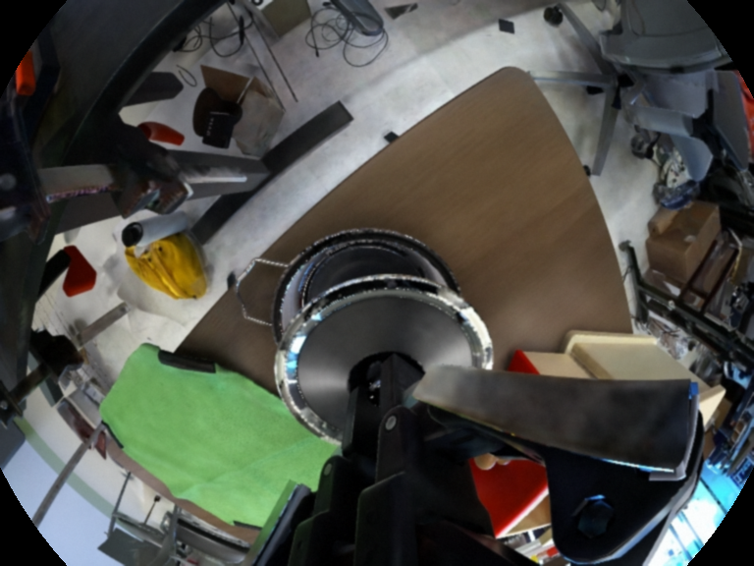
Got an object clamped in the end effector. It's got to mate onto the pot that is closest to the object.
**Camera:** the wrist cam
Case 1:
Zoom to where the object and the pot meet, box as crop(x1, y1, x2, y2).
crop(160, 156, 570, 566)
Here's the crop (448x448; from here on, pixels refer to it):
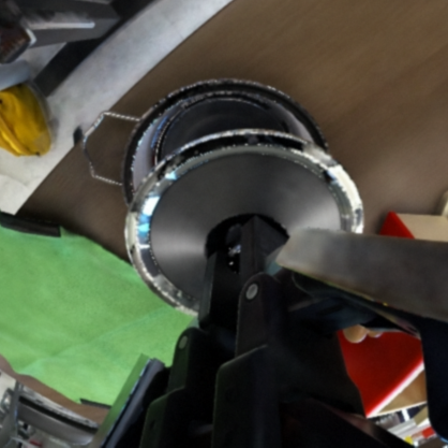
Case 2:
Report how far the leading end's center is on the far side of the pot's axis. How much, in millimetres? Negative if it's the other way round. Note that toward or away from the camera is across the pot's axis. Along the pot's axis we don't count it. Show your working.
Leading end at (247, 243), pot at (227, 188)
Gap along the axis ≈ 25.0 mm
Pushed straight on, it lands at (242, 210)
Its miss has a component of 23.5 px away from the camera
Scale that way ≈ 1.83 px/mm
Offset = 23.5 / 1.83 = 12.8 mm
So: +12.8
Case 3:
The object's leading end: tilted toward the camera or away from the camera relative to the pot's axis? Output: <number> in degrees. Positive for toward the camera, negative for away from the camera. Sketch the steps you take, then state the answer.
If it were straight, the object would be seen about 39° from end-on
It's seen about 38° from end-on
Its rear end leans 39 - 38 = 1° toward the camera, so its leading end points away from the camera
So: -1
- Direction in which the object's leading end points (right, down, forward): [-0.05, -0.32, 0.94]
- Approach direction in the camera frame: [-0.05, -0.34, 0.94]
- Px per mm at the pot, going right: 2.2
